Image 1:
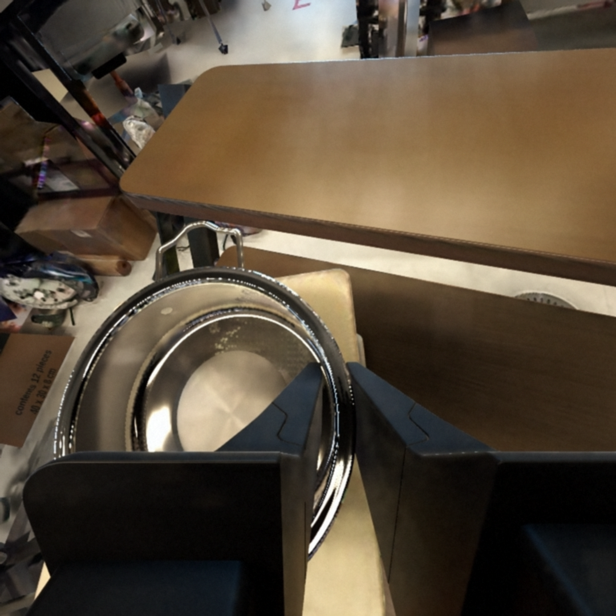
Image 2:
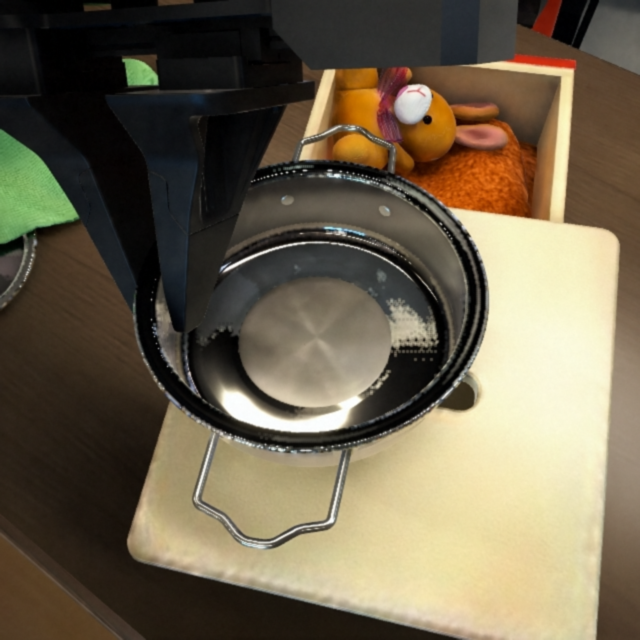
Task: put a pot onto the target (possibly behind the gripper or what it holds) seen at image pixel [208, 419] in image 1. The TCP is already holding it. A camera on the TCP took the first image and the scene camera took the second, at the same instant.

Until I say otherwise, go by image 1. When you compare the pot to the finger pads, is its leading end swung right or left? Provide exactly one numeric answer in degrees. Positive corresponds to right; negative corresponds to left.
12.2

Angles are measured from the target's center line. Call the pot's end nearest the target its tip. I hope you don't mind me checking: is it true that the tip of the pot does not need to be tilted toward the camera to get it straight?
No

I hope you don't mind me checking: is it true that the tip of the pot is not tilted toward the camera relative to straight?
Yes

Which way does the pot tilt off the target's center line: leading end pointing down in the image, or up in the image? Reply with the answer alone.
Up

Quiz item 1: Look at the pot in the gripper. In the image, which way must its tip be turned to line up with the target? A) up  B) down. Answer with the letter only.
B

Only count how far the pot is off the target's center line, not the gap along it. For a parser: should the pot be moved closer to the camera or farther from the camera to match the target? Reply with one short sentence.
It should be moved farther from the camera.

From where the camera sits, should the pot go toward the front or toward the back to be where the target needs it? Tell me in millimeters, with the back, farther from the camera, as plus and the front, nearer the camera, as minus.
+24 mm

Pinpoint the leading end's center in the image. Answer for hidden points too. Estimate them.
(233, 412)

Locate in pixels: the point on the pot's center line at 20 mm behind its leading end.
(207, 415)

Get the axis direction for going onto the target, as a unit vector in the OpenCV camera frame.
[0.22, 0.42, 0.88]

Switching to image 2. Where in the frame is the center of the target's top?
(388, 380)

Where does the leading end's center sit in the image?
(314, 339)

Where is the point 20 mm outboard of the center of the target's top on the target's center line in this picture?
(389, 361)

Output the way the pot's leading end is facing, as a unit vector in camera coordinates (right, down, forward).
[0.04, 0.54, 0.84]

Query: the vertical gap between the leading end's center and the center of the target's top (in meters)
0.024

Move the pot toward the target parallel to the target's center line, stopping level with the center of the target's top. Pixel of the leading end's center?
(320, 364)

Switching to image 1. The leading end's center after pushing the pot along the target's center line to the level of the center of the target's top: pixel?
(256, 419)
